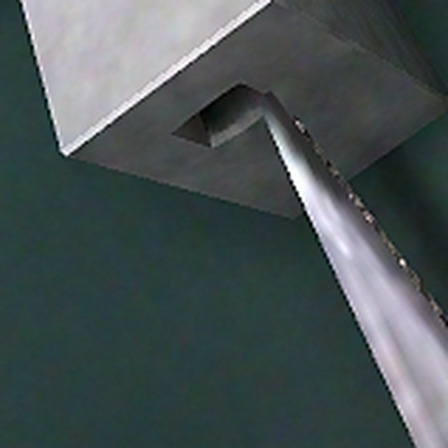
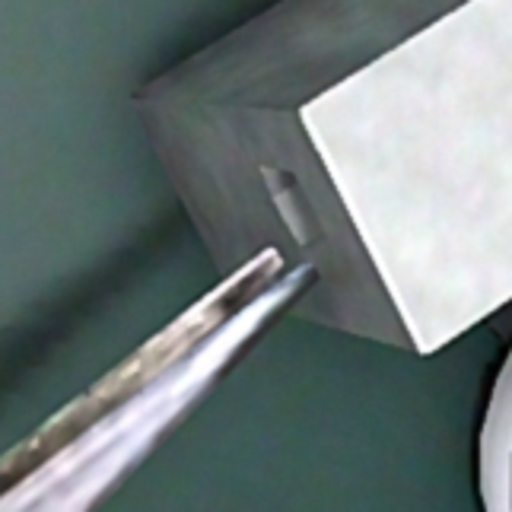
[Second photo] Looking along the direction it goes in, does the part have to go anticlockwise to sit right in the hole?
Yes

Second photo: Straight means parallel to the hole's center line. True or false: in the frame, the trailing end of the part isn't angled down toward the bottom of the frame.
False

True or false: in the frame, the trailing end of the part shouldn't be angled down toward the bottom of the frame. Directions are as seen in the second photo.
True

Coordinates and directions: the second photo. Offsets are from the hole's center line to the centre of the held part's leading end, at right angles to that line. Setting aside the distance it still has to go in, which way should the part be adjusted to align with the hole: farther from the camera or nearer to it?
Nearer

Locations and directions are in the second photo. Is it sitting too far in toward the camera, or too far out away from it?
Too far out away from it

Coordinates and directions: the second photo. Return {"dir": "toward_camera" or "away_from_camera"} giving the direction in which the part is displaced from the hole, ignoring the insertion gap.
{"dir": "away_from_camera"}

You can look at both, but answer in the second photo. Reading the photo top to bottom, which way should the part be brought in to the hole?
Toward the top

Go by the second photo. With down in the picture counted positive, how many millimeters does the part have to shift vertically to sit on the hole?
-3.9 mm

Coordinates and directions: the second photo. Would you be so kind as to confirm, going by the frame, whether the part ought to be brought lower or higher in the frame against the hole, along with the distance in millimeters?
Higher, 3.9 mm
